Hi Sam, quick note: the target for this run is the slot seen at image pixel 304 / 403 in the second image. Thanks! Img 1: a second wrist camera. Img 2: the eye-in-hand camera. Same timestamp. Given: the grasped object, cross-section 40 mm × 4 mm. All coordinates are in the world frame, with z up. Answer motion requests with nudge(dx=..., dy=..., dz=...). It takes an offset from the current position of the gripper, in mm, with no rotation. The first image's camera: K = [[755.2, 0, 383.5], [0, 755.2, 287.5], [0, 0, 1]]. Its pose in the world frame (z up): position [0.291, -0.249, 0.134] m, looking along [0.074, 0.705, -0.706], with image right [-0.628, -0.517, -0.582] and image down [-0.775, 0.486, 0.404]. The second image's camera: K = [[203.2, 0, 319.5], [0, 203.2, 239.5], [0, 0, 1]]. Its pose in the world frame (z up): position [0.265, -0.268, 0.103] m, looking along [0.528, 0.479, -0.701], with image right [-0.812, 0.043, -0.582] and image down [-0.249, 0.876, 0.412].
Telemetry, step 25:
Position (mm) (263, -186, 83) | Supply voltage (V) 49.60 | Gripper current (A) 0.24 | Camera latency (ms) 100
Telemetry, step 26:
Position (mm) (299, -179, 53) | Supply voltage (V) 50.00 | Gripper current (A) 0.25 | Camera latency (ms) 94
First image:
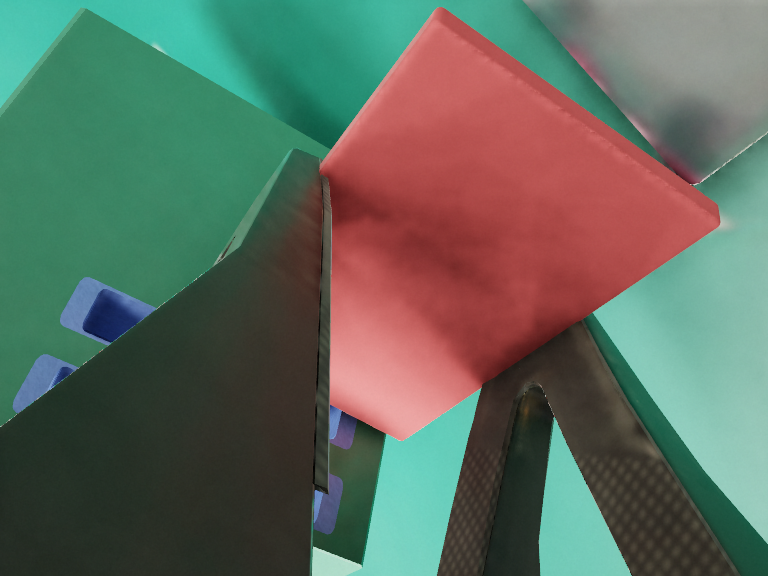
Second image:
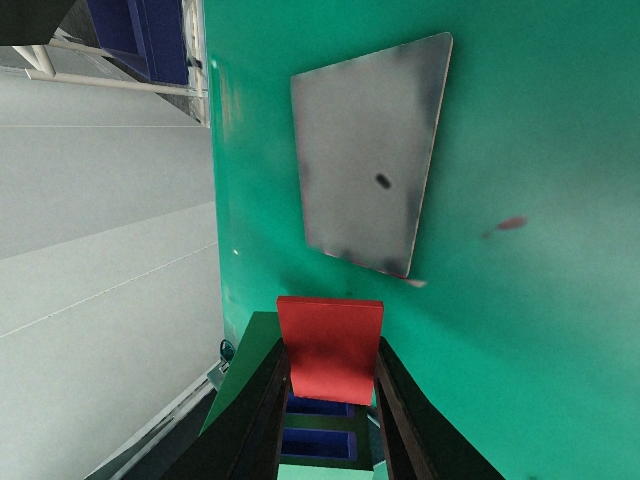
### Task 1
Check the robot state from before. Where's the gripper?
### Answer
(299, -179, 53)
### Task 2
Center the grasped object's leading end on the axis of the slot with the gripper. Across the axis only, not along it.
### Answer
nudge(dx=11, dy=0, dz=10)
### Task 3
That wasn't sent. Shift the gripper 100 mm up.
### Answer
nudge(dx=0, dy=0, dz=100)
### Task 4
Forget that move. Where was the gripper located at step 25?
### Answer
(263, -186, 83)
